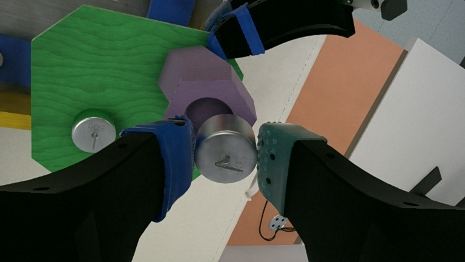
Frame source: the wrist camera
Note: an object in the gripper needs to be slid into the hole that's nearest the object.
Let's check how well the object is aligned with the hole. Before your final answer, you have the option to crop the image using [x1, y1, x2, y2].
[140, 60, 300, 220]
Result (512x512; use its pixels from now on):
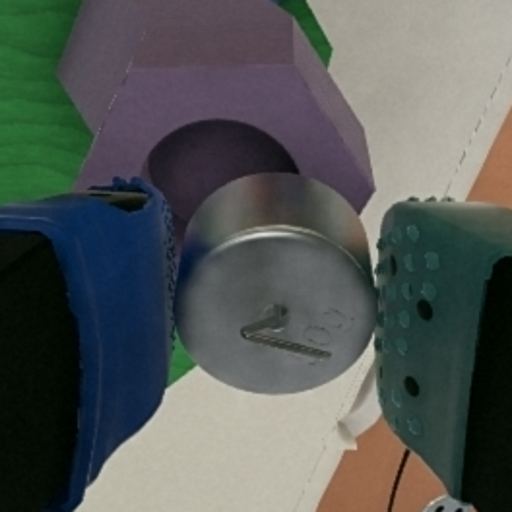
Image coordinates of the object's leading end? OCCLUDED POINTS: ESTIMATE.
(275, 253)
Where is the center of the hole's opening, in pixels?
(220, 196)
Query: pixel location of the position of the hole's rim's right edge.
(303, 203)
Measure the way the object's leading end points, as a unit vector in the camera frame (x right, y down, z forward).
[-0.02, -0.49, 0.87]
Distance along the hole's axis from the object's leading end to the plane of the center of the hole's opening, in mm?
21 mm
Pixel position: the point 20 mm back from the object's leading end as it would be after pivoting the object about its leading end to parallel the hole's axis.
(273, 339)
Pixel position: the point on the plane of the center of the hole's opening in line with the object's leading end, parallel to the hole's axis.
(277, 185)
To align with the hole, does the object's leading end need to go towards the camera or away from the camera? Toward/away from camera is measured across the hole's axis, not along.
Away
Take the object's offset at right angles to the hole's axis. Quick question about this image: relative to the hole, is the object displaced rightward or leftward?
It's displaced rightward.
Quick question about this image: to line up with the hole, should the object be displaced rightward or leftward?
It should be displaced leftward.
